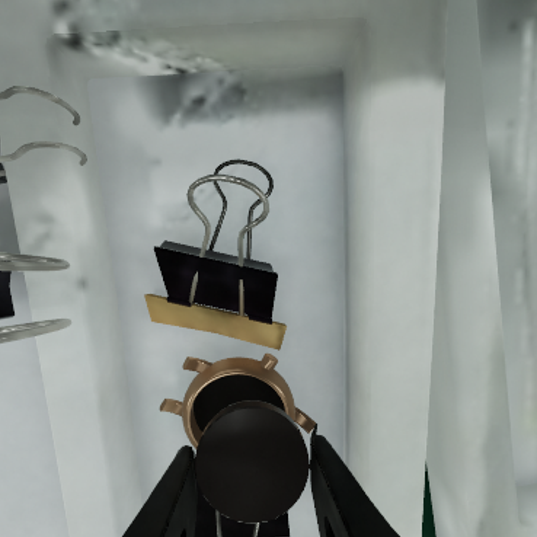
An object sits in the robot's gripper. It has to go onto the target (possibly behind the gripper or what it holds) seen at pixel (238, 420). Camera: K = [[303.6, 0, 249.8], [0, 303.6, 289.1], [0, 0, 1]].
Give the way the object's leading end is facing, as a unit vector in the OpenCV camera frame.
[0.01, 0.04, 1.00]
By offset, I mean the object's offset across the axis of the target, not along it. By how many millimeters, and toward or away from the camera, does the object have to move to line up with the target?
4.4 mm toward the camera.
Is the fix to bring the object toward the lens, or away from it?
Toward the lens, 4.4 mm.
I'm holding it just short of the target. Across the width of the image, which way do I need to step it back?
To the left.
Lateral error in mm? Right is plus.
4.9 mm
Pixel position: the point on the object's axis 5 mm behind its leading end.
(252, 461)
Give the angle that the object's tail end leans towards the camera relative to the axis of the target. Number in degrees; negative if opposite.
+11.2
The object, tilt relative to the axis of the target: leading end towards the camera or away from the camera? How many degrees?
away, 11.2 degrees
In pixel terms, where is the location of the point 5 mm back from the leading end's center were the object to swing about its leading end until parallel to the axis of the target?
(252, 464)
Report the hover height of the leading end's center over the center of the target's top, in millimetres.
11.4 mm
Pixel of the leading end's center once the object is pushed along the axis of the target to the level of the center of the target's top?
(251, 431)
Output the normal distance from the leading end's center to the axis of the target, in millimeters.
6.5 mm
